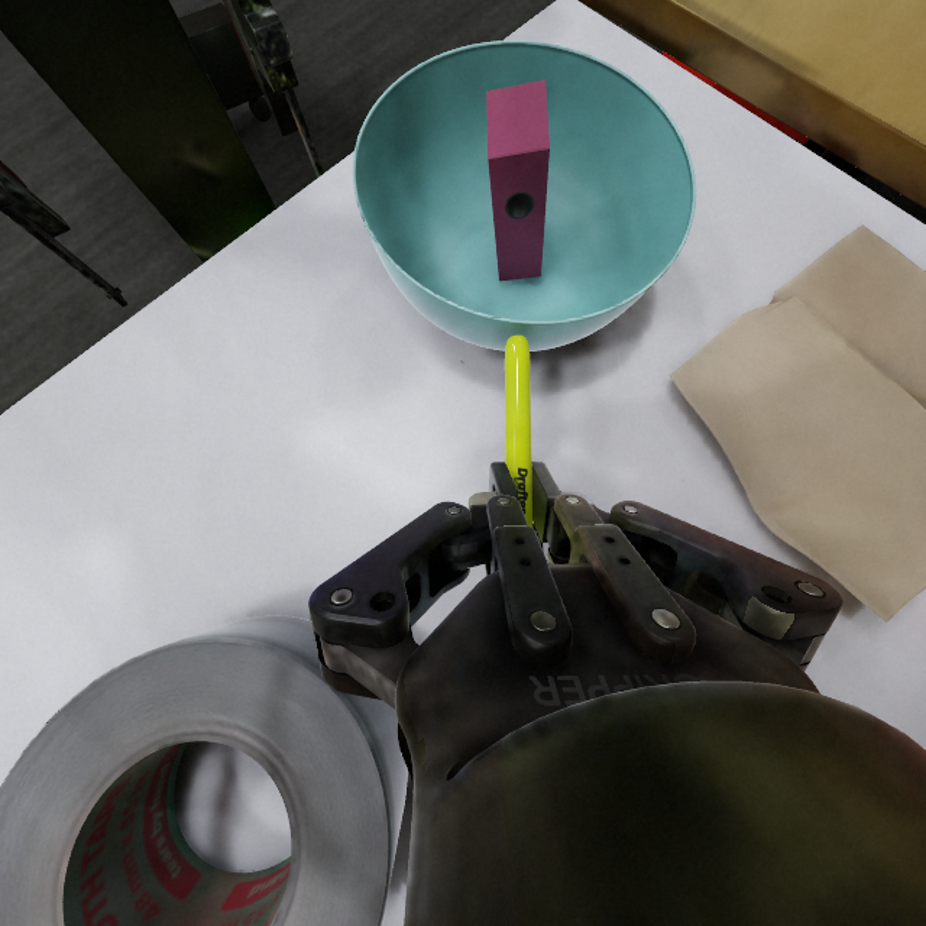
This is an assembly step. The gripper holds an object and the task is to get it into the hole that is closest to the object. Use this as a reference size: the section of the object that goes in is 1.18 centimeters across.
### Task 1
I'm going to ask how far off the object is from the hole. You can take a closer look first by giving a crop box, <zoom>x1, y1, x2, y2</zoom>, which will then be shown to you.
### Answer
<zoom>410, 190, 750, 530</zoom>
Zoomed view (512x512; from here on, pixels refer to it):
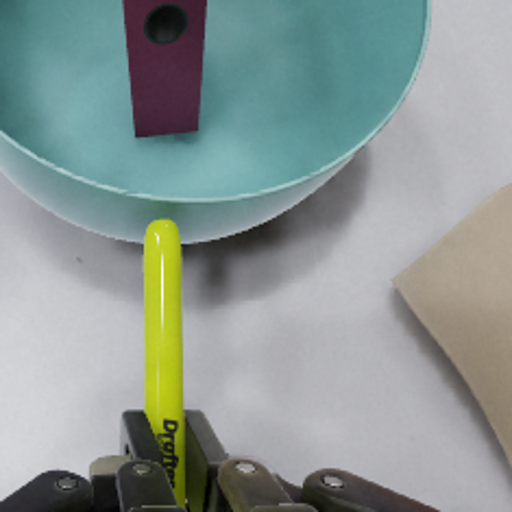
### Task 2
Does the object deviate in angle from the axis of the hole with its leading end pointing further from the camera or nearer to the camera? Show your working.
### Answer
If it were straight, the object would be seen about 58° from end-on
It's seen about 68° from end-on
Its rear end leans 68 - 58 = 10° further from the camera, so its leading end points nearer to the camera
Final answer: nearer
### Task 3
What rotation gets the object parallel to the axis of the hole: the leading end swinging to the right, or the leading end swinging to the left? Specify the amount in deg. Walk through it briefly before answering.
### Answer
Leading end at (162, 223)
50 mm back along its center line: (164, 383)
If it were straight, that would be at (167, 377)
The difference has a component of 3.8 px to the left
At about 3.38 px/mm, that's 3.8 / 3.38 = 1.1 mm
Its rear end leans asin(1.1 / 50) = 1° that way, so its leading end points to the right
Final answer: left, 1 degree
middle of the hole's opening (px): (165, 24)
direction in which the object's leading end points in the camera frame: [-0.01, -1.00, 0.05]
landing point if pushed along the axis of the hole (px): (154, 25)
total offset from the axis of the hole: 3.7 mm
